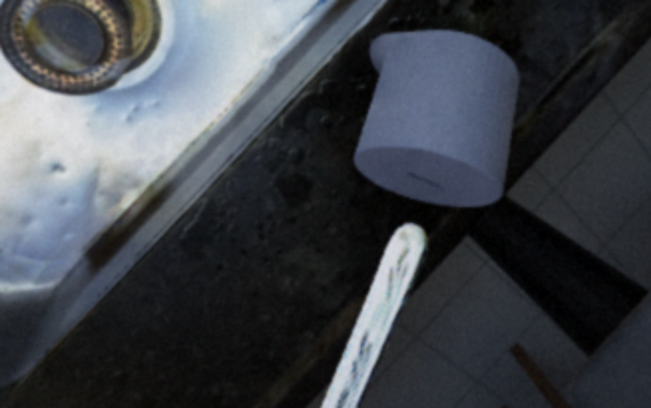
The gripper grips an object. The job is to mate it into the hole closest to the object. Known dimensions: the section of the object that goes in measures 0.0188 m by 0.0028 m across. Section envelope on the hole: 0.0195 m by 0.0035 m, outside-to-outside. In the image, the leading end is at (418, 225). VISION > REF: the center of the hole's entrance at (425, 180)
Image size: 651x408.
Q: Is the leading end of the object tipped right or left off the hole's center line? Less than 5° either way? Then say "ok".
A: Right
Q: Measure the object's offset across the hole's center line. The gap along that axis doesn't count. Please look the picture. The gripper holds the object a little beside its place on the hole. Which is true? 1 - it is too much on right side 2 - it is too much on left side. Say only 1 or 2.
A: 1
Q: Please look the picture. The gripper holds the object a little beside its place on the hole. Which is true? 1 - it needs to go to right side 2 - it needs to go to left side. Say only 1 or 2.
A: 2
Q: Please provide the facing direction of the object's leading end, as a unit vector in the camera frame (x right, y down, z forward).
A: [0.43, -0.82, 0.38]
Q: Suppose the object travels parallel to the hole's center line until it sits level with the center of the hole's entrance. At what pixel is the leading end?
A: (428, 181)
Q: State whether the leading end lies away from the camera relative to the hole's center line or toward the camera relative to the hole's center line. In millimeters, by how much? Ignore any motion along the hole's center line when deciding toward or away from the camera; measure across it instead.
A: Unclear from this view: somewhere between 4 mm toward and 8 mm away. A closer look or another angle would help.
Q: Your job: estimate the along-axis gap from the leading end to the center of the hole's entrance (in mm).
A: 21 mm
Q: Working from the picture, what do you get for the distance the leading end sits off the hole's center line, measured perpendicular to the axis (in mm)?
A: 2 mm
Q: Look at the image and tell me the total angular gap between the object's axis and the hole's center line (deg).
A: 11°
